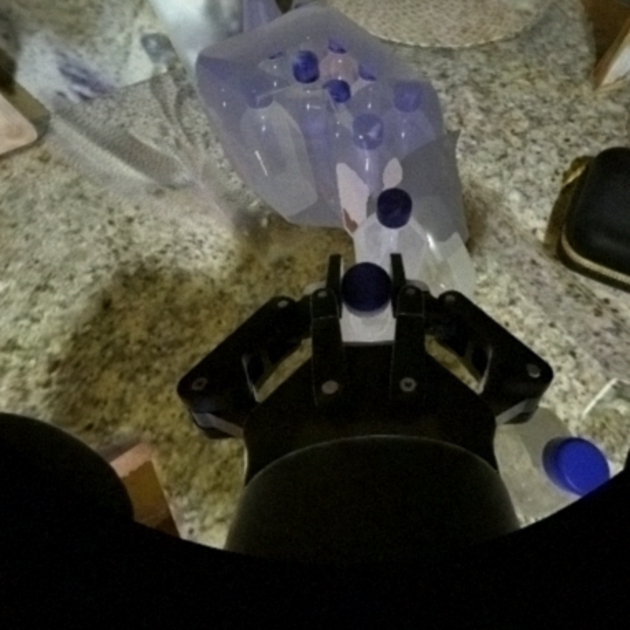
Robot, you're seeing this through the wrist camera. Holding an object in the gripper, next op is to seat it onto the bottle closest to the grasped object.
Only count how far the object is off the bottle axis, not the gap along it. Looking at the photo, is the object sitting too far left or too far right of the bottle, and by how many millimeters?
Too far left, 2.1 mm

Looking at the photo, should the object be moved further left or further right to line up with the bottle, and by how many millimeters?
Further right, 2.1 mm

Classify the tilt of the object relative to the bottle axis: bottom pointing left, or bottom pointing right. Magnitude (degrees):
0°
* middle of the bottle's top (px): x=370, y=308
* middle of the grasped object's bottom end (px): x=366, y=294
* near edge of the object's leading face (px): x=367, y=318
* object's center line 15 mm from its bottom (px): x=366, y=287
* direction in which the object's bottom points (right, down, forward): [-0.02, 0.32, 0.95]
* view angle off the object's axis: 16°

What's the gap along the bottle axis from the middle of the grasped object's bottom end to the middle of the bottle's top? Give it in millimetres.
Unclear from this far: about 12 to 35 mm. A closer look would settle it.
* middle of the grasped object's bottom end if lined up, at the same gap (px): x=369, y=294
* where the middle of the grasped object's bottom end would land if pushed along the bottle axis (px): x=367, y=308
